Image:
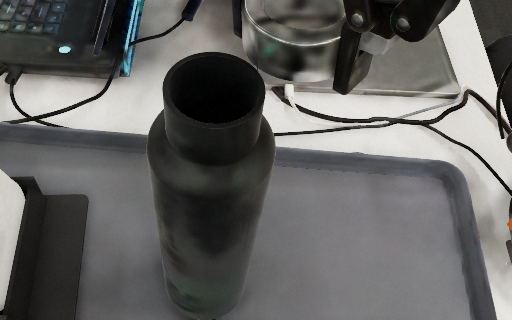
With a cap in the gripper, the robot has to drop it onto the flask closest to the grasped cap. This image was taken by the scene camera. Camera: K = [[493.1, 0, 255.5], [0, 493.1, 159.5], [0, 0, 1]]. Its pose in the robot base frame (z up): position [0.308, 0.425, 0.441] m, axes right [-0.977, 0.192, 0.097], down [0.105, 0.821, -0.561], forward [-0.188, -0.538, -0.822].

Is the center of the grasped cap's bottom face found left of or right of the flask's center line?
right
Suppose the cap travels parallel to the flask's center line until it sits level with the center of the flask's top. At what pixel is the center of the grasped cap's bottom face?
[296, 63]
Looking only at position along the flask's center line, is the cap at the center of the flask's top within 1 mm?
no
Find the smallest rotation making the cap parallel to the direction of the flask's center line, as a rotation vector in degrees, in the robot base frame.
[-4, -5, 0]
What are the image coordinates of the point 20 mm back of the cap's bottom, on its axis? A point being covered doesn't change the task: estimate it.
[304, 6]
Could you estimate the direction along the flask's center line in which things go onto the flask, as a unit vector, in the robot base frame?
[0.00, 0.00, -1.00]
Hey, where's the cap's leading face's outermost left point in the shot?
[242, 38]
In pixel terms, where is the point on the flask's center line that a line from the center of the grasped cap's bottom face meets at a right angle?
[215, 65]
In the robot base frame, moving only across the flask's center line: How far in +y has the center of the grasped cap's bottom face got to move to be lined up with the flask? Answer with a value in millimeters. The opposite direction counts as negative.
12.1
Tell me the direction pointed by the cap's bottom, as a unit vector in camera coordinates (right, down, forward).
[0.01, 0.60, 0.80]
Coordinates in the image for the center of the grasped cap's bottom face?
[301, 41]
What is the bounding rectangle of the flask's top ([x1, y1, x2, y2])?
[161, 51, 266, 128]
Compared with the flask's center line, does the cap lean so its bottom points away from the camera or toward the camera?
toward
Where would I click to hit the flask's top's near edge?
[206, 128]
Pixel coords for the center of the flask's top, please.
[214, 87]
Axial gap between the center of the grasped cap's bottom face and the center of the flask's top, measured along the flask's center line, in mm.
14.5 mm
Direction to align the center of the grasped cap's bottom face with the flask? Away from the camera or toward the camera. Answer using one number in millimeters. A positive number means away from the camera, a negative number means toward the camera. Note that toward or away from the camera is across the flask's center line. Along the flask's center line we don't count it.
-24.4
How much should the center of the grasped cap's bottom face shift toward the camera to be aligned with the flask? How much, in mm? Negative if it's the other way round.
24.4
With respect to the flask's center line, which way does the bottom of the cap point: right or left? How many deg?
right, 6 degrees
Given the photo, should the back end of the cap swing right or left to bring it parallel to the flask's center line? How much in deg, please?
right, 6 degrees
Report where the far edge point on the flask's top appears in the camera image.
[221, 51]
